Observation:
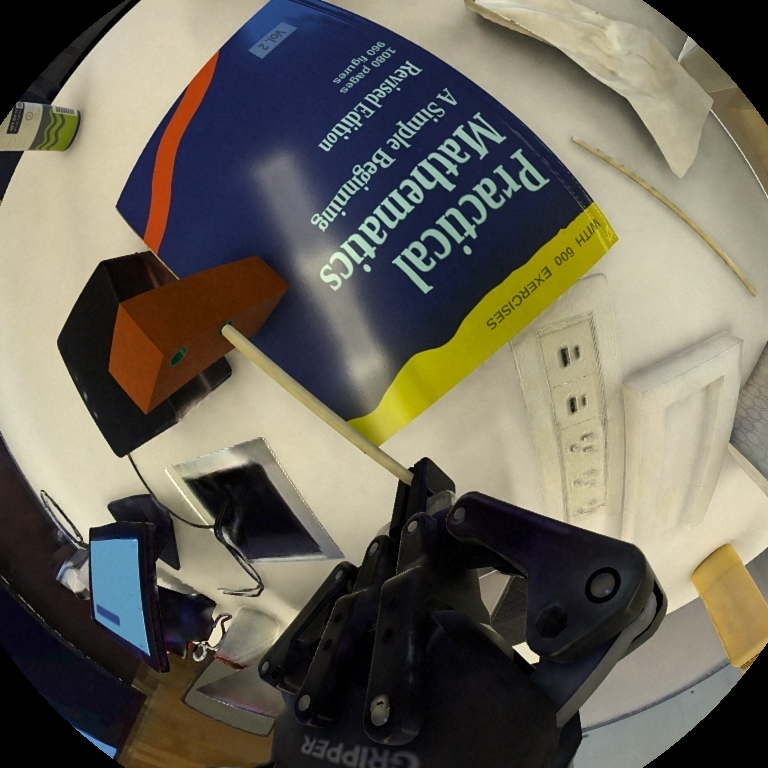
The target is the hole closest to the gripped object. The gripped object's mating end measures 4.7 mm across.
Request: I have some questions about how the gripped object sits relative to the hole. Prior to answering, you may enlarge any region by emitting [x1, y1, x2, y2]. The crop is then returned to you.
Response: [160, 290, 260, 390]
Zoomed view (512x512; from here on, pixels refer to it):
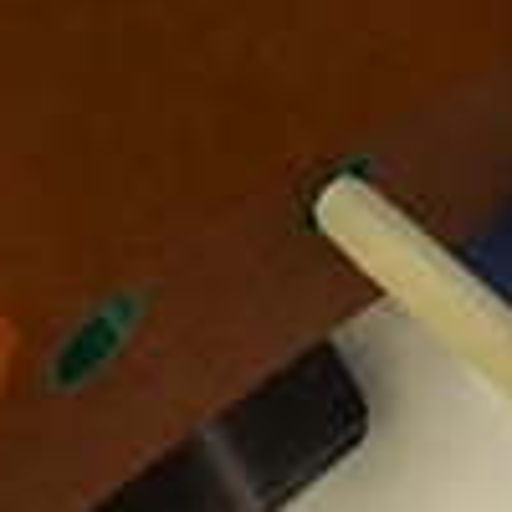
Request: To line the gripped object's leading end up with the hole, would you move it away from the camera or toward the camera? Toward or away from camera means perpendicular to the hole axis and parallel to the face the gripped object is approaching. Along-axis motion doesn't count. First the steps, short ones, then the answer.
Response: Leading end at [329, 193], hole at [334, 194]
Gap along the axis ≈ 2.3 mm
Pushed straight in, it lands at [308, 172]
Its miss has a component of 34.2 px toward the camera
Scale that way ≈ 3.92 px/mm
Offset = 34.2 / 3.92 = 8.7 mm
=> away
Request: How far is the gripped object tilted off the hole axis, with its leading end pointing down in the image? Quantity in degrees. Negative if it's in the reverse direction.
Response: 3
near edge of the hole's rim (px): [324, 184]
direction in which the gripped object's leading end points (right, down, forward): [-0.73, -0.64, -0.26]
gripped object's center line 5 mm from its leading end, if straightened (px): [377, 241]
